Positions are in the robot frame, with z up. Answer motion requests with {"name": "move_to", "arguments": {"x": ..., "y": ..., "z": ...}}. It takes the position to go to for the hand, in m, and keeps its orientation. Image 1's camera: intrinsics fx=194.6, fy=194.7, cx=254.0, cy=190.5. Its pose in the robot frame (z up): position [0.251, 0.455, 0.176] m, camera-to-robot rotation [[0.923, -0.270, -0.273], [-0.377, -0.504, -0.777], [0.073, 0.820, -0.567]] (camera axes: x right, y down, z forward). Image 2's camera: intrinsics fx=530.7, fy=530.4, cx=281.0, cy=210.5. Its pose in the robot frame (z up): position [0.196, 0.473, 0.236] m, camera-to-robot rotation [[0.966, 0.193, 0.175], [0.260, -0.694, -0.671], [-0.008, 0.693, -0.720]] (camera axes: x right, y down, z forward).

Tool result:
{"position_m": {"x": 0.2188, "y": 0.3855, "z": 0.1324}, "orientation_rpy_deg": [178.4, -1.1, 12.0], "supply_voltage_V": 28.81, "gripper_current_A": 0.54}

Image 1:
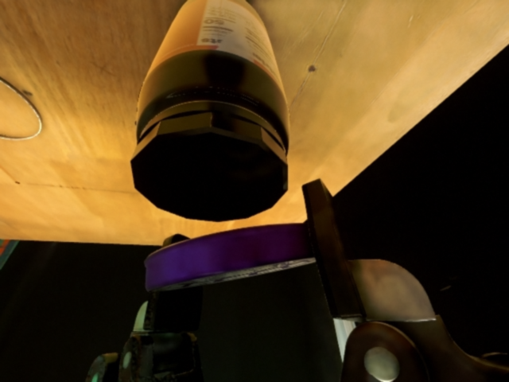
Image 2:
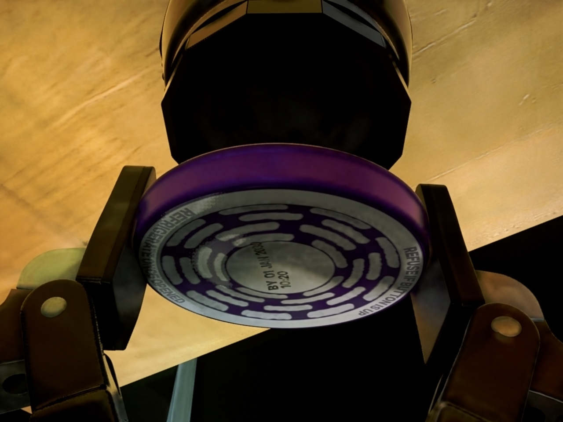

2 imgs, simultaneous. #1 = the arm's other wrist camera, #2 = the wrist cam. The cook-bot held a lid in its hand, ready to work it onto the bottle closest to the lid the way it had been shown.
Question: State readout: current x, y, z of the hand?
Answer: {"x": 0.2188, "y": 0.3855, "z": 0.1324}
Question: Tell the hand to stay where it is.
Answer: {"name": "move_to", "arguments": {"x": 0.2188, "y": 0.3855, "z": 0.1324}}
